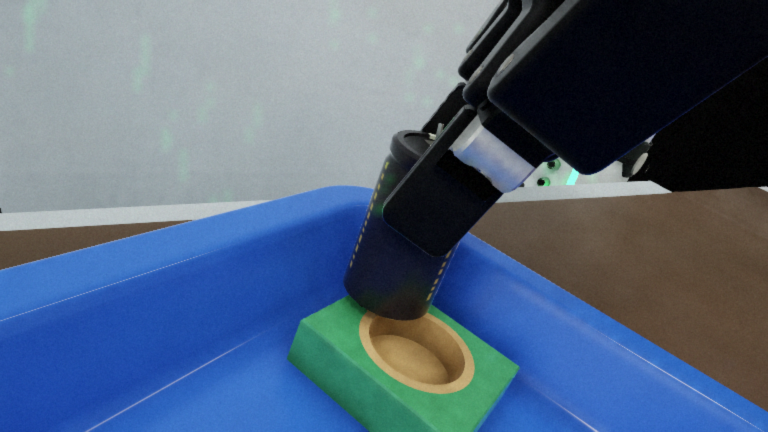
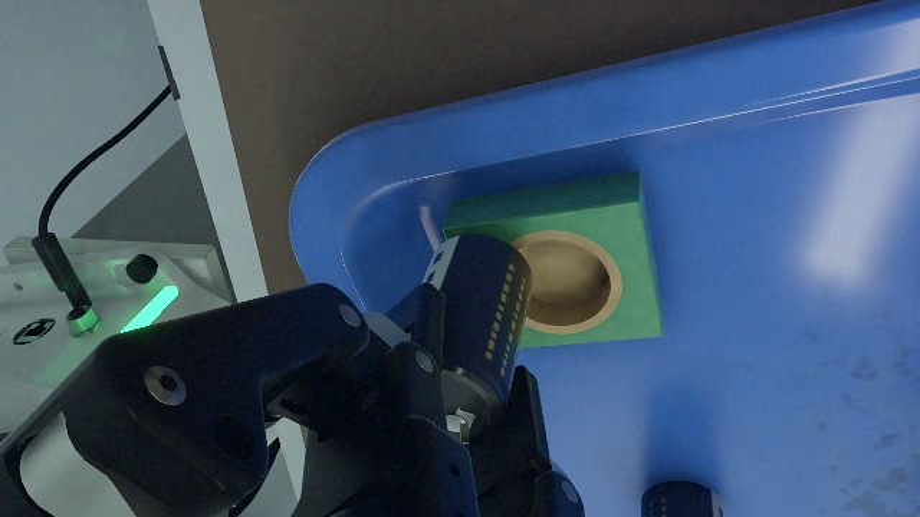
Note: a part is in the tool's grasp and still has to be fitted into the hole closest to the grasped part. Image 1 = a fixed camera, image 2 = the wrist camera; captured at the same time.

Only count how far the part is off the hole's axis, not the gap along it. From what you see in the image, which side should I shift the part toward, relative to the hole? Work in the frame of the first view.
The right

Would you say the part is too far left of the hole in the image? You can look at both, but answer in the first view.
Yes

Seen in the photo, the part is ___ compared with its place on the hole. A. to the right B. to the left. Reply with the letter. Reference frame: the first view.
B

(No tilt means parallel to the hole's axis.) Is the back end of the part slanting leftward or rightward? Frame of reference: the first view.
It slants leftward.

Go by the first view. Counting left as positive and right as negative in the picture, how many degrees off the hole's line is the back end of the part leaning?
2°

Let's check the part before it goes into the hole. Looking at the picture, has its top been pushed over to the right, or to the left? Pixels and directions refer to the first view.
Left

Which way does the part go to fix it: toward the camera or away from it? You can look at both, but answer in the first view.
Toward the camera, 14.4 mm.
